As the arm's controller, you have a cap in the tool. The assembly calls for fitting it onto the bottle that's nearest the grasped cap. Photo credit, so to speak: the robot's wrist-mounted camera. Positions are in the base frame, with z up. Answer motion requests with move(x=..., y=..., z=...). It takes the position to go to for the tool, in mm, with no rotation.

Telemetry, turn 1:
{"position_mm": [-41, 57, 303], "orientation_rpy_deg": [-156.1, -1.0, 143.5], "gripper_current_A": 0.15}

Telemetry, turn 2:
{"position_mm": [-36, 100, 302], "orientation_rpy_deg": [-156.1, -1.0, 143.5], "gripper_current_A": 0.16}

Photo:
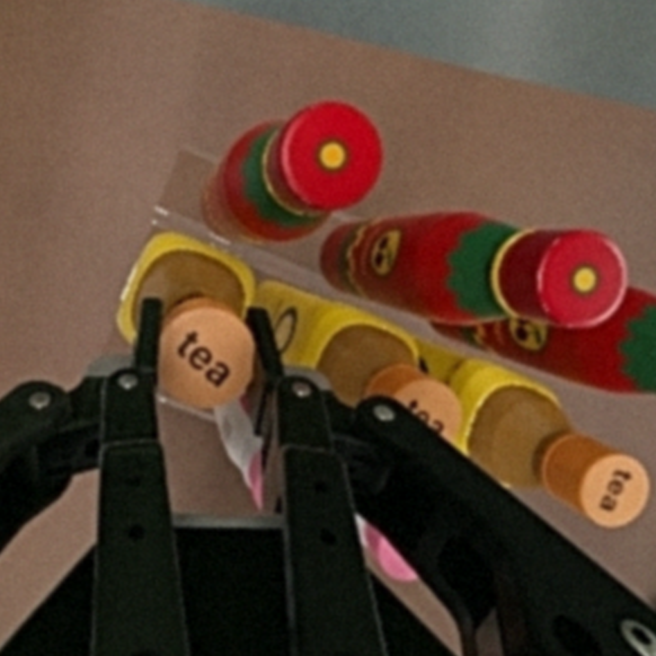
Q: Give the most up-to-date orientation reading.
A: [-156.1, -1.0, 143.5]
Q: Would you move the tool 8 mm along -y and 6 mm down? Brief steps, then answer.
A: Now at [-36, 100, 302]
Move by [0, -8, -6]
x: -36 + 0 = -36
y: 100 - 8 = 92
z: 302 - 6 = 296
Answer: move(x=-36, y=92, z=296)
